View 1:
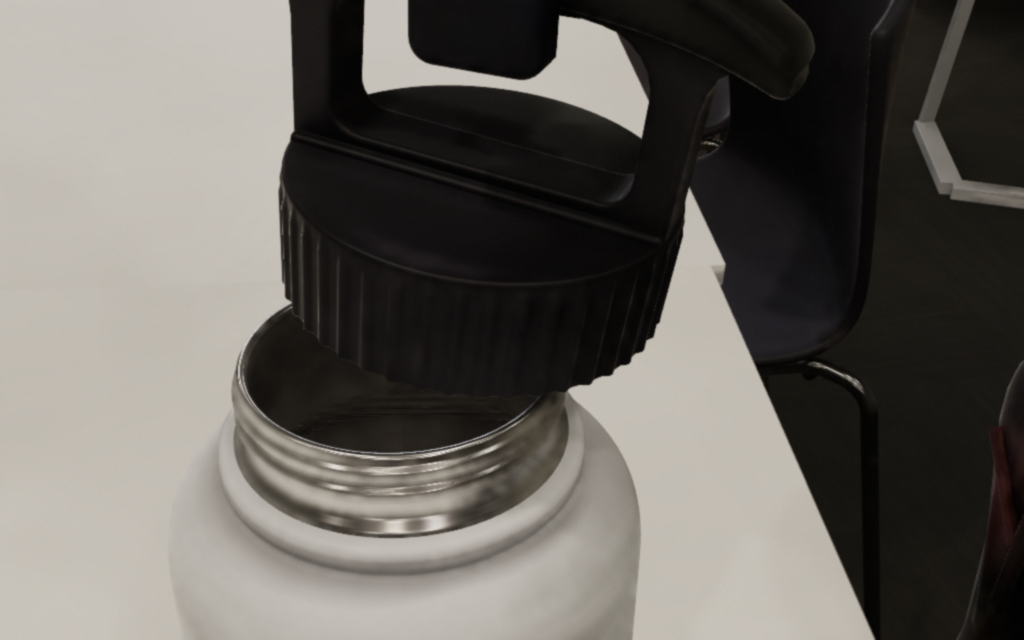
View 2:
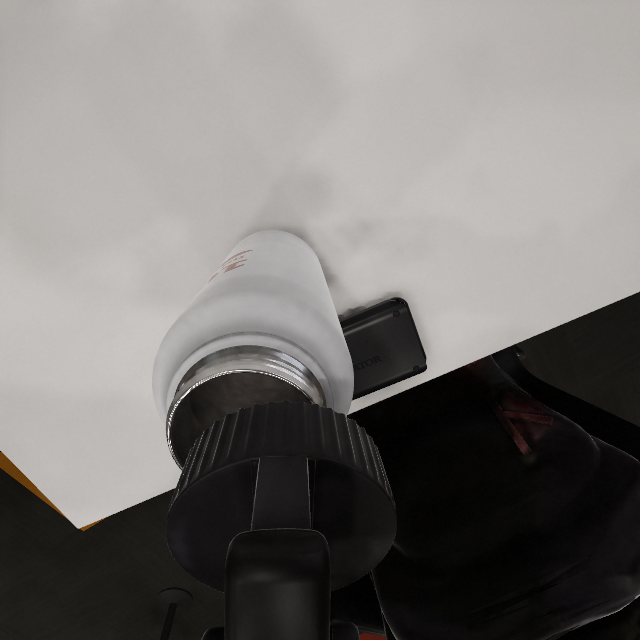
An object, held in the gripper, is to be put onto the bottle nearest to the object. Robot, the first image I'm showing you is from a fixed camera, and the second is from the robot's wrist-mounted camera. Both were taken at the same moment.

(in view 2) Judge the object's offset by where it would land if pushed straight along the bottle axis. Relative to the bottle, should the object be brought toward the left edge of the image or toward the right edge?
It should be brought toward the left edge.
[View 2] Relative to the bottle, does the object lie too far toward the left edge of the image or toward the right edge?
It lies too far toward the right edge.
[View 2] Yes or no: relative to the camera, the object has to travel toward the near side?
Yes
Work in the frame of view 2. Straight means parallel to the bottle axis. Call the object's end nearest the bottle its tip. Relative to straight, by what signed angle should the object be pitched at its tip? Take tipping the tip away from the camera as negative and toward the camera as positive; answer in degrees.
-6°
